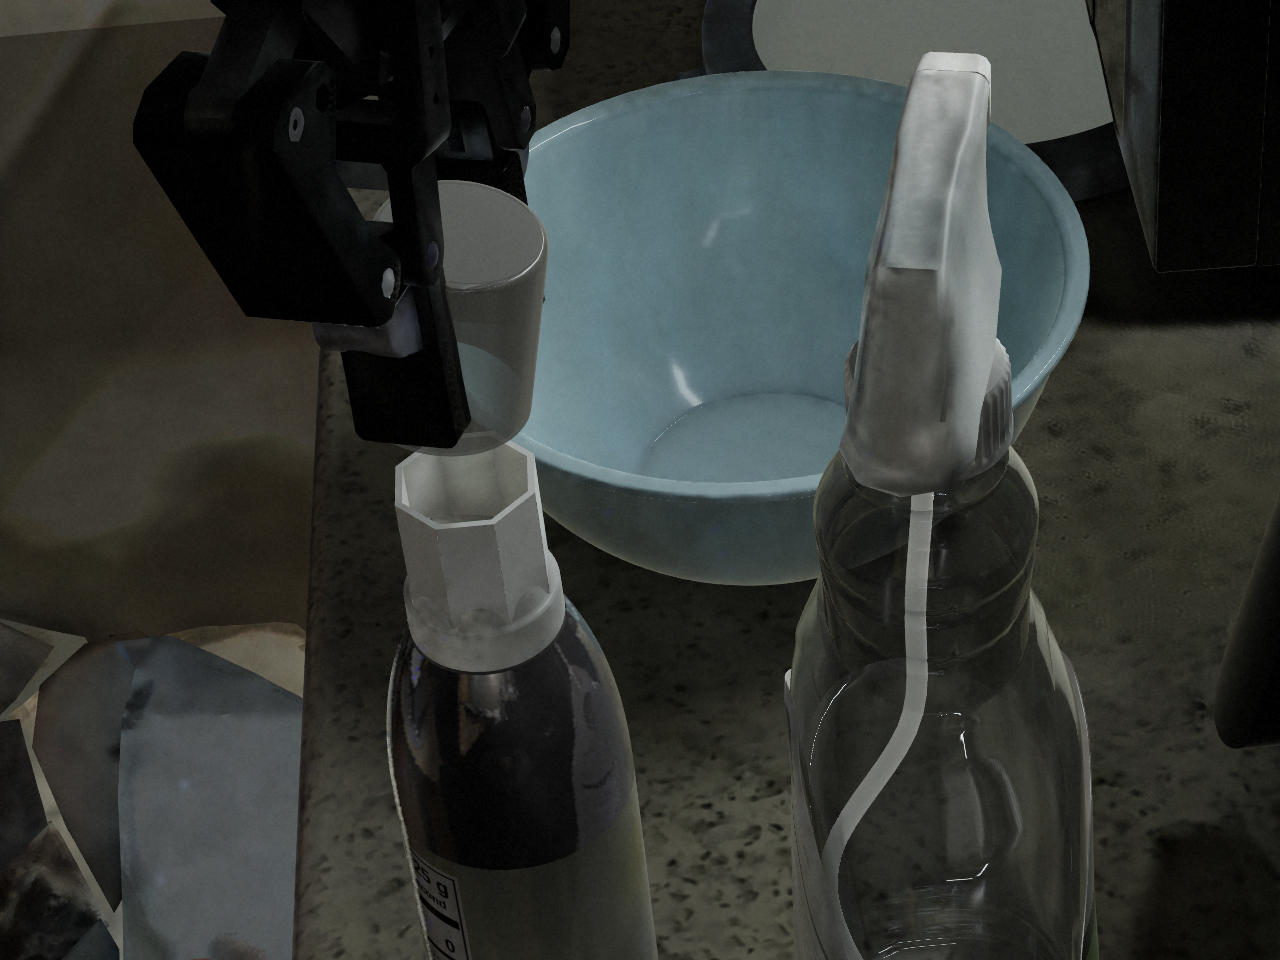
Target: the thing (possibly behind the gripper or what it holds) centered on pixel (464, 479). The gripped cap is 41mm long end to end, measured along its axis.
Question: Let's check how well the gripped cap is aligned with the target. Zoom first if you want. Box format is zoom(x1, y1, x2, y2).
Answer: zoom(200, 180, 680, 660)
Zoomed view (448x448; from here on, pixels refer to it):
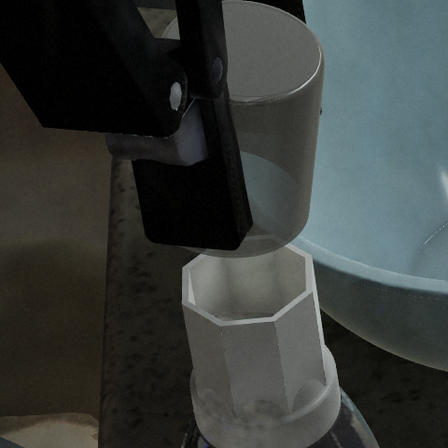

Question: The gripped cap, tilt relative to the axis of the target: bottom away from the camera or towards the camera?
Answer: away

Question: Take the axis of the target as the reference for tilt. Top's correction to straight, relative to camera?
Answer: 2° away from the camera.

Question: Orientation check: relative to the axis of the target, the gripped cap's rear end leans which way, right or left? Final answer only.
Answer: right

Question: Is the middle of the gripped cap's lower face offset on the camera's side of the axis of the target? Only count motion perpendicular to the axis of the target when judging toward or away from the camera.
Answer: no

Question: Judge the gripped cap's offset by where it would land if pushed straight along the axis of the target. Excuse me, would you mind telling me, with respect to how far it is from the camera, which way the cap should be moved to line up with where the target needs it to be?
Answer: Nearer the camera

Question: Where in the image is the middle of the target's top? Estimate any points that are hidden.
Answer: [246, 279]

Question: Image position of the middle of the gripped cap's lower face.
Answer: [224, 200]

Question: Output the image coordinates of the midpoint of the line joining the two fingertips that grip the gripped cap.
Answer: [238, 183]

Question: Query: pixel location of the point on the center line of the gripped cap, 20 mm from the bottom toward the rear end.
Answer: [233, 127]

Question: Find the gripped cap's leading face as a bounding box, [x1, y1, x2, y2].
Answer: [140, 145, 309, 258]

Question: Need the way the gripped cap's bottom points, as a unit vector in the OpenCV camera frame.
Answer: [-0.13, 0.74, 0.66]

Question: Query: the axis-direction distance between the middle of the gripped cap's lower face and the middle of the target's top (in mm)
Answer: 21

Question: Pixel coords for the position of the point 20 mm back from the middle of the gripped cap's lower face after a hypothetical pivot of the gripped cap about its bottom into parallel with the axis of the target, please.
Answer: [212, 127]

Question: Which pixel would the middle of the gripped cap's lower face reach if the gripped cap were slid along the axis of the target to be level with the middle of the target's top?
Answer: [237, 274]
